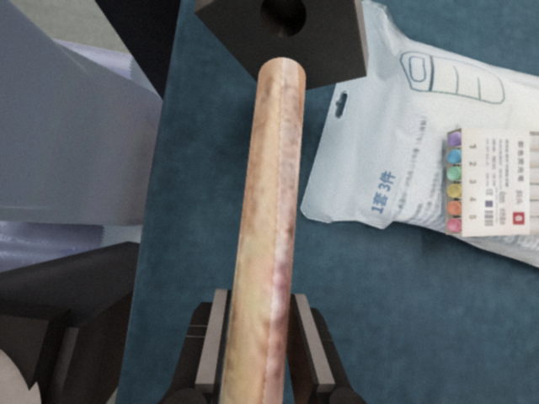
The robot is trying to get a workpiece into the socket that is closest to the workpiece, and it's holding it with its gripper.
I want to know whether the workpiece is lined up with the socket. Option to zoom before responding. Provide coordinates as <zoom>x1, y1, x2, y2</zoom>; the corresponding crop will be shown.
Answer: <zoom>120, 0, 450, 330</zoom>
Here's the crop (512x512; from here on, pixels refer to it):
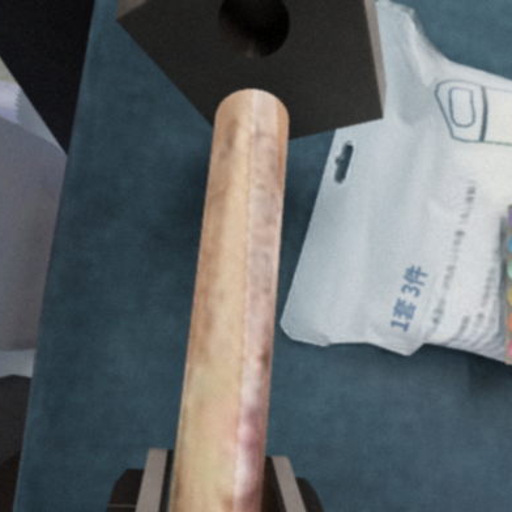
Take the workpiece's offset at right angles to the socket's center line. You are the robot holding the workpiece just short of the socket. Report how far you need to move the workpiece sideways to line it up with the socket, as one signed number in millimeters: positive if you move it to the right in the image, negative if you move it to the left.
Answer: -3.8 mm
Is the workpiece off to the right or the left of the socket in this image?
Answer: The right
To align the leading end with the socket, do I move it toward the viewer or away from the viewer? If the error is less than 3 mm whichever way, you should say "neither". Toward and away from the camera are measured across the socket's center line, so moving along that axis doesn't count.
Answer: Away
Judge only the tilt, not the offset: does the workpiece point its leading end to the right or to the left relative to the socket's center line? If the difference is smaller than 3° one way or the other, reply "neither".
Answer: neither
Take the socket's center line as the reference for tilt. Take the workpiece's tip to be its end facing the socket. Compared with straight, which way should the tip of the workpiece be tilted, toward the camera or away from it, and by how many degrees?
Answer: Toward the camera, 6°
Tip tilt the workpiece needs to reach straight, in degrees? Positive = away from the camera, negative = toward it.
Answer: -6°
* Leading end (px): (252, 116)
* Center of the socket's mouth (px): (253, 26)
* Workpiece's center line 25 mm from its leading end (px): (246, 182)
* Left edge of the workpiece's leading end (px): (217, 112)
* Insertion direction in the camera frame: [0.13, -0.99, 0.08]
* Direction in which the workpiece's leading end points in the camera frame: [0.09, -0.98, 0.17]
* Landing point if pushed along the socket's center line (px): (266, 9)
